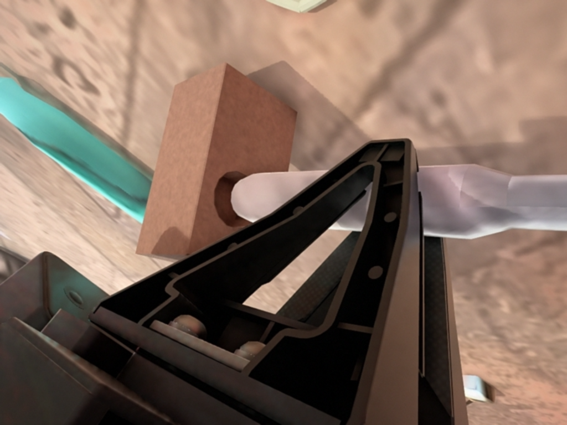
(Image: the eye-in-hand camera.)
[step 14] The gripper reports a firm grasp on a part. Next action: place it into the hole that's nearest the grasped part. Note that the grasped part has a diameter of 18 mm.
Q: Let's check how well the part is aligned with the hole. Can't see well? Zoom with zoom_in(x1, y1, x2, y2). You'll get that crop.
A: zoom_in(180, 140, 300, 260)
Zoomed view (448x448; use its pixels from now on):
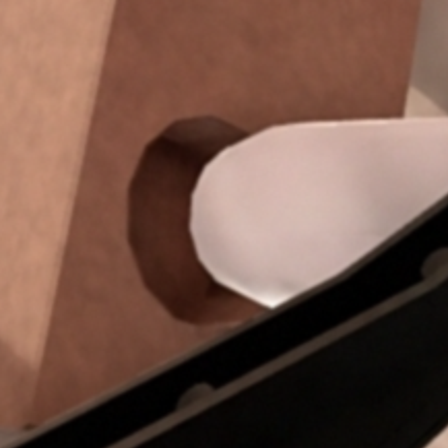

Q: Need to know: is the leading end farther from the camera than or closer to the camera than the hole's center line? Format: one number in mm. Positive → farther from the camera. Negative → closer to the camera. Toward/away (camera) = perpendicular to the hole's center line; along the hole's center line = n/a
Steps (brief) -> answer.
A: Leading end at (244, 217), hole at (211, 222)
Gap along the axis ≈ 5.4 mm
Pushed straight in, it lands at (207, 222)
Its miss has a component of 3.8 px closer to the camera
Scale that way ≈ 7.56 px/mm
Offset = 3.8 / 7.56 = 0.5 mm
So: -0.5

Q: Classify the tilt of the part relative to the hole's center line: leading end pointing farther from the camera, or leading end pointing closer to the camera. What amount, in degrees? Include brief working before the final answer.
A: If it were straight, the part would be seen about 43° from end-on
It's seen about 43° from end-on
Its tail end leans 43 - 43 = 0°
So: 0 deg

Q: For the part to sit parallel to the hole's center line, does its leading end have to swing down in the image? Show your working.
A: Leading end at (244, 217)
10 mm back along its center line: (318, 218)
If it were straight, that would be at (317, 209)
The difference has a component of 9.6 px down in the image
At about 10.77 px/mm, that's 9.6 / 10.77 = 0.9 mm
Its tail end leans asin(0.9 / 10) = 5° that way, so its leading end points up in the image
So: yes

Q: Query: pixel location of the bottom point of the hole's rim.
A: (224, 329)

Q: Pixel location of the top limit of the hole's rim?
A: (198, 114)

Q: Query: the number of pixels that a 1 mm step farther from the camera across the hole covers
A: 7.5

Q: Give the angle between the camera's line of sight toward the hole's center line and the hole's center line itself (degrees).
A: 42 deg

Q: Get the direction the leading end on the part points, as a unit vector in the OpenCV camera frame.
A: [-0.75, -0.03, 0.66]

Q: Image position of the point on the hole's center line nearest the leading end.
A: (248, 217)
